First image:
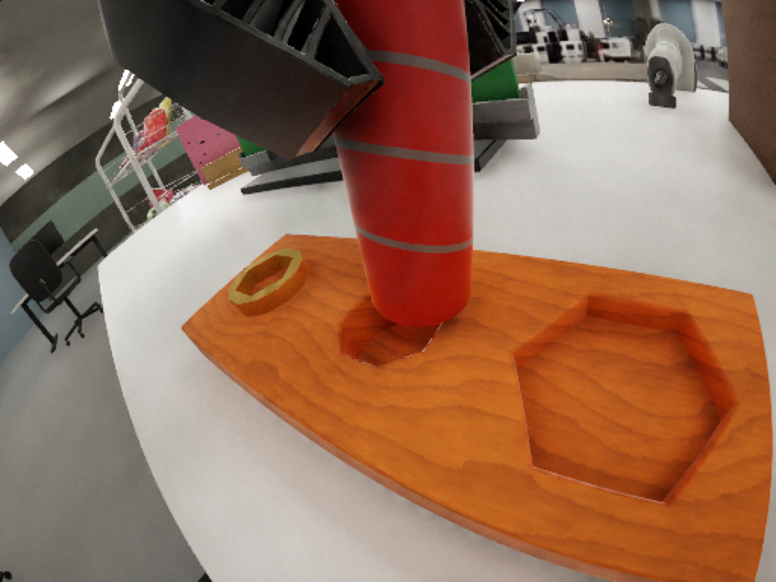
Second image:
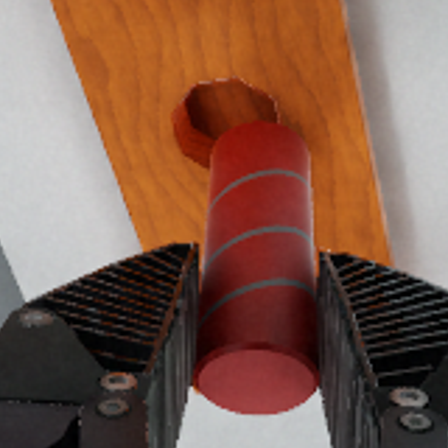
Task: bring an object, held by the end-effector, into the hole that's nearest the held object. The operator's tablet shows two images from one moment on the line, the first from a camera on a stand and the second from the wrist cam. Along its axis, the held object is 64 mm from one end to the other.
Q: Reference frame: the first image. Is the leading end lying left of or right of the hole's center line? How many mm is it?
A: Right, 9.9 mm
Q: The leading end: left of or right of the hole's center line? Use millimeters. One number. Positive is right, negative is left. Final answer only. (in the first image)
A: 9.9
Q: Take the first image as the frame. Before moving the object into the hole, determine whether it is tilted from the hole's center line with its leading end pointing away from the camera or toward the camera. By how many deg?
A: Away, 7.3°
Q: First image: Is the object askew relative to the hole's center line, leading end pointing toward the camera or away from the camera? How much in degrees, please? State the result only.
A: Away, 7.3°
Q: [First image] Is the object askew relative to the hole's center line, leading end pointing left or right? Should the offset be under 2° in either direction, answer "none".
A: Left
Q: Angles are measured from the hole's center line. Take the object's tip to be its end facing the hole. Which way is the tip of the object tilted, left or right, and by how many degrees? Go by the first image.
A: Left, 8.6 degrees
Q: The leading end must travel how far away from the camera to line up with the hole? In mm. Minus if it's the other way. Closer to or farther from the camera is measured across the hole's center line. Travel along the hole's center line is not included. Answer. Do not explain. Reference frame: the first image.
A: -0.3
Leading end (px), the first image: (421, 291)
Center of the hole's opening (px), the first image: (388, 319)
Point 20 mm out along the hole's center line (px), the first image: (360, 254)
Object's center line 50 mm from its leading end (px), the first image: (395, 68)
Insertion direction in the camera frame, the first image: [0.31, 0.75, 0.59]
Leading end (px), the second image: (260, 156)
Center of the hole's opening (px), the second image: (227, 128)
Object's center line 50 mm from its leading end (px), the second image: (257, 323)
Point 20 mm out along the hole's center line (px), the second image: (217, 172)
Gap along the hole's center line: 4.6 mm
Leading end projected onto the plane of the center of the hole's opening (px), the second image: (261, 146)
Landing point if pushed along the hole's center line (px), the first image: (425, 305)
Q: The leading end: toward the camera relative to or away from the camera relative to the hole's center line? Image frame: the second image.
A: Away
